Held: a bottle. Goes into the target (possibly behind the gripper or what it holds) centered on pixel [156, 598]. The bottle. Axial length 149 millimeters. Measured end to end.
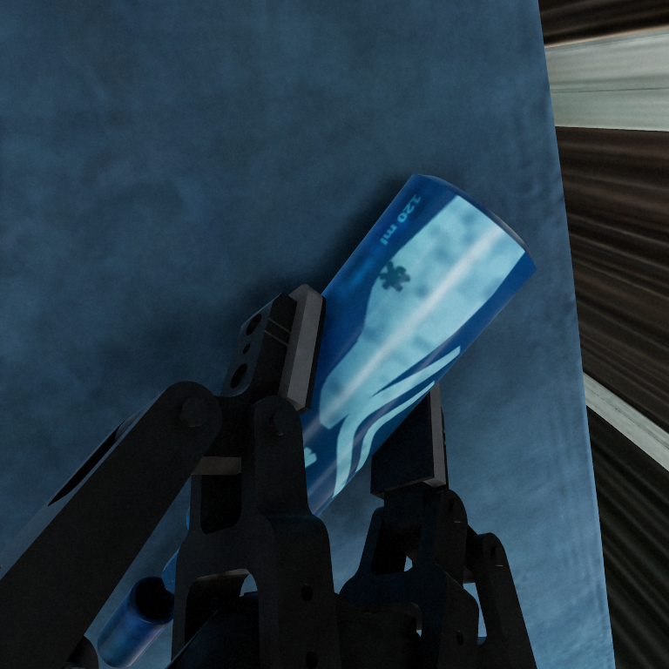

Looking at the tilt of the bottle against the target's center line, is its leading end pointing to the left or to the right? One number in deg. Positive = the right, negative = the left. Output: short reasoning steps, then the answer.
Leading end at (179, 578)
50 mm back along its center line: (265, 474)
If it were straight, that would be at (263, 473)
The difference has a component of 2.4 px to the right
At about 3.18 px/mm, that's 2.4 / 3.18 = 0.8 mm
Its tail end leans asin(0.8 / 50) = 1° that way, so its leading end points to the left
So: -1

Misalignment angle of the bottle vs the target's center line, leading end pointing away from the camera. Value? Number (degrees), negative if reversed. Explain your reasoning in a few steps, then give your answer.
If it were straight, the bottle would be seen about 46° from end-on
It's seen about 46° from end-on
Its tail end leans 46 - 46 = 0°
So: 0

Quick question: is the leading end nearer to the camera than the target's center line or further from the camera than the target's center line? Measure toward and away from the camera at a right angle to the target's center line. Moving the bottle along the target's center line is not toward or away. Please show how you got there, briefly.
Leading end at (179, 578), target at (156, 598)
Gap along the axis ≈ 14.0 mm
Pushed straight in, it lands at (158, 606)
Its miss has a component of 4.8 px nearer to the camera
Scale that way ≈ 2.57 px/mm
Offset = 4.8 / 2.57 = 1.9 mm
So: nearer

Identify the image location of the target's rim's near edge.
(143, 613)

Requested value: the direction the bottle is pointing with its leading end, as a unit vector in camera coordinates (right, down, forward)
[-0.61, 0.77, 0.20]

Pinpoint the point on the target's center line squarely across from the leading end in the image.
(177, 571)

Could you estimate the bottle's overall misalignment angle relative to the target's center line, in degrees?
1
